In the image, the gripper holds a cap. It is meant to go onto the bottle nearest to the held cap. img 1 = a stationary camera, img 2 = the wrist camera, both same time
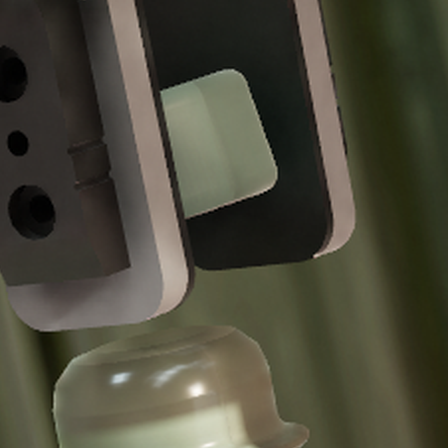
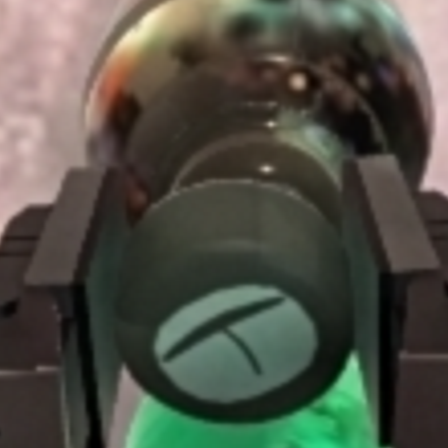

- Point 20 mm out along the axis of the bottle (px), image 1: (116, 174)

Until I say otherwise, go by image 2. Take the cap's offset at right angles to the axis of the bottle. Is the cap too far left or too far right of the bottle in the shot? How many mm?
Left, 3.0 mm

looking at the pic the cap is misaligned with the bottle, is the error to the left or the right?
to the left

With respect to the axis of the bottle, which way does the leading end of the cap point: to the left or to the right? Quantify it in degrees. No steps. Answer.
0.4° left
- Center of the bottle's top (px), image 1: (151, 339)
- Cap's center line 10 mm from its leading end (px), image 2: (236, 318)

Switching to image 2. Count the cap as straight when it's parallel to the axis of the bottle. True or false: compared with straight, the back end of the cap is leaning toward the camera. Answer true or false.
false

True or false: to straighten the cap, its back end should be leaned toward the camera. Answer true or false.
true
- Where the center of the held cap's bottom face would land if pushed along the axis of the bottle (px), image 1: (185, 331)
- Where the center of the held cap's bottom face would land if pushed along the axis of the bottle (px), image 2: (234, 227)
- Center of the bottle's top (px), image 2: (256, 246)
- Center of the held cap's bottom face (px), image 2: (235, 270)
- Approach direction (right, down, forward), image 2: [-0.06, -0.24, 0.97]

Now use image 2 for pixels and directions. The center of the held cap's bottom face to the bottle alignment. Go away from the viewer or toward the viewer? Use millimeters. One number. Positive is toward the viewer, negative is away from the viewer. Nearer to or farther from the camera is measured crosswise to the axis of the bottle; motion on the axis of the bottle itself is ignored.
-3.0

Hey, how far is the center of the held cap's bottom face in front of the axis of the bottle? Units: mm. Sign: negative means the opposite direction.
3.0
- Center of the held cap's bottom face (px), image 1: (163, 226)

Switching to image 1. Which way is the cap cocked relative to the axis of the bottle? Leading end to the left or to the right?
Right

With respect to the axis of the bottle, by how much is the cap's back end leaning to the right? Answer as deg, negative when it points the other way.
-7.3
